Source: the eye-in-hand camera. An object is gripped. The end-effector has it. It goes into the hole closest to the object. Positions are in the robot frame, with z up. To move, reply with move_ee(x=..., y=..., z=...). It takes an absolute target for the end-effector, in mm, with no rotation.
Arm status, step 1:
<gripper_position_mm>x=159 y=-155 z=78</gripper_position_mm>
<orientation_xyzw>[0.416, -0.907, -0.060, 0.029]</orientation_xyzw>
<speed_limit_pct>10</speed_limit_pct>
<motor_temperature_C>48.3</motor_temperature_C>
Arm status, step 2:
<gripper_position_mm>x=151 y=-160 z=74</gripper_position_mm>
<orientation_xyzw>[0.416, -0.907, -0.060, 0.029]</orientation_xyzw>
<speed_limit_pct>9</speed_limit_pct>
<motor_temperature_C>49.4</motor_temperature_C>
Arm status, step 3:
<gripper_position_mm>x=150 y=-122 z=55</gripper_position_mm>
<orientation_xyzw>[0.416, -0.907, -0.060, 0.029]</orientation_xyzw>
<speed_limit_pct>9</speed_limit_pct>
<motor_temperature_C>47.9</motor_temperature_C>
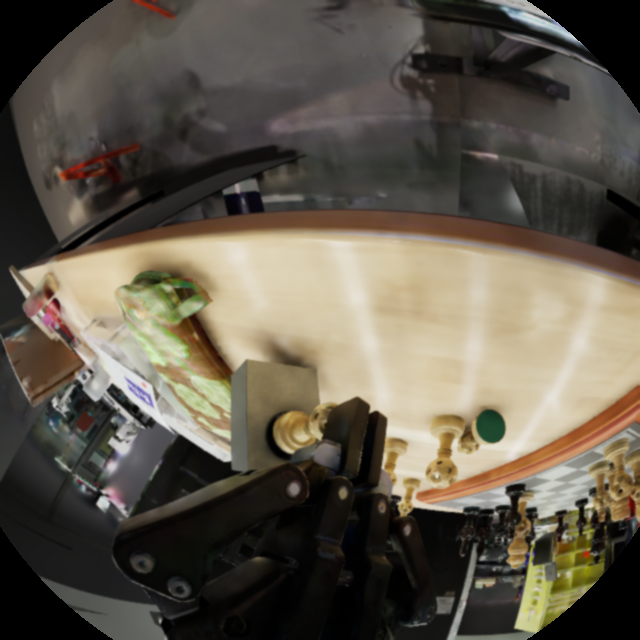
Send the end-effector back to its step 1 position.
move_ee(x=159, y=-155, z=78)
